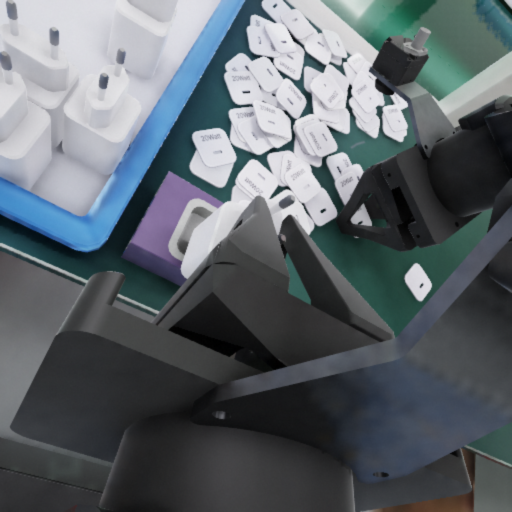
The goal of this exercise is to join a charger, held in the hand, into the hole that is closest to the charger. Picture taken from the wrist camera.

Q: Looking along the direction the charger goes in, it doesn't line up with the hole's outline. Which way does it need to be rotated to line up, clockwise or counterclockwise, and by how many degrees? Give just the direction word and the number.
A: clockwise 5.8
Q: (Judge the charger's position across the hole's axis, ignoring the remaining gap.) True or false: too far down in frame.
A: True
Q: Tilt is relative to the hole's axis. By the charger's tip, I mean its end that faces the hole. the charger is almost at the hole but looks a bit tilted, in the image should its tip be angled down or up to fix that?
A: its tip should be angled down.
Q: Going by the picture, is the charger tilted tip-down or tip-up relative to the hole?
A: tip-up
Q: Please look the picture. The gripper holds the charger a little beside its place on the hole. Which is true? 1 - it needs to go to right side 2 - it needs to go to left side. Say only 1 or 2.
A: 1
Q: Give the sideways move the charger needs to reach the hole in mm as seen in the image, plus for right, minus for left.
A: +3.7 mm
